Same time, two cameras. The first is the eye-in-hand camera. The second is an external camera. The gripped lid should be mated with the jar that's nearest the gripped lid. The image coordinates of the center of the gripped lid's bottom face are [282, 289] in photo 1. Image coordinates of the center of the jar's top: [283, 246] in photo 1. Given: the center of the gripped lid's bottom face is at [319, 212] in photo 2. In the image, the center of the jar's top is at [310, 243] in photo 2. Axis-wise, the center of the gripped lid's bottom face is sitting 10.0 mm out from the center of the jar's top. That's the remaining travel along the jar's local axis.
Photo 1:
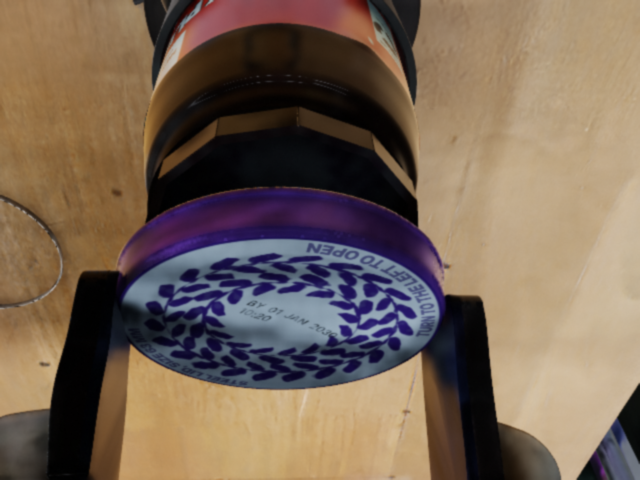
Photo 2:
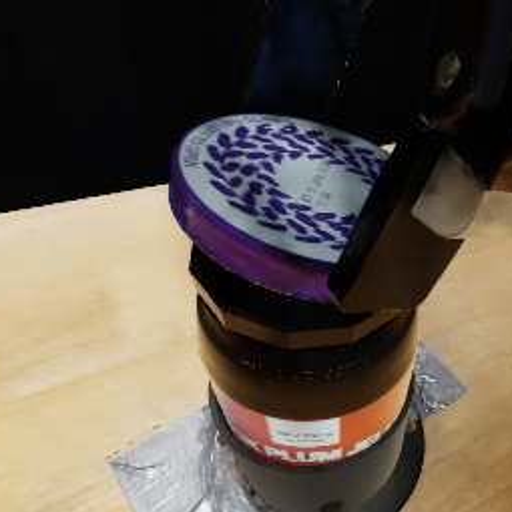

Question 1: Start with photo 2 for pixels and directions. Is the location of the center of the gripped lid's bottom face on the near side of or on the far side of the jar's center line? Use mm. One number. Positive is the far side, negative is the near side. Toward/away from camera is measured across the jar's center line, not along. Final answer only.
1.0

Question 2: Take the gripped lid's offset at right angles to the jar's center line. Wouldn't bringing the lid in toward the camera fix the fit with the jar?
Yes

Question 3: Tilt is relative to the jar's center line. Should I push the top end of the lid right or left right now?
Left

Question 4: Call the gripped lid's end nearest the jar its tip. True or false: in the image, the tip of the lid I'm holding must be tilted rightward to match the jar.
True

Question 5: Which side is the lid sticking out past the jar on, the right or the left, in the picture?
right

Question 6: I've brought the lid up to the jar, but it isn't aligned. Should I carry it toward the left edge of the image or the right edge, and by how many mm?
The left edge, 2.8 mm

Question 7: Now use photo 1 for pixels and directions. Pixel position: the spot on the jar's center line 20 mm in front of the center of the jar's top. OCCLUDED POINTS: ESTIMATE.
[282, 315]

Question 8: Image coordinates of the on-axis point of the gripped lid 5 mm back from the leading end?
[282, 310]

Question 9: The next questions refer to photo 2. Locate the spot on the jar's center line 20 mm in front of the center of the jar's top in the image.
[306, 180]

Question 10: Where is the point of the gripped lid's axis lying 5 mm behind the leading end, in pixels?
[323, 195]

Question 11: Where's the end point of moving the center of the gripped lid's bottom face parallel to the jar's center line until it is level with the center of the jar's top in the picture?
[320, 241]

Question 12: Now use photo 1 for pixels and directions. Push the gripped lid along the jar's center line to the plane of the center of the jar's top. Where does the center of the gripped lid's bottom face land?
[283, 256]
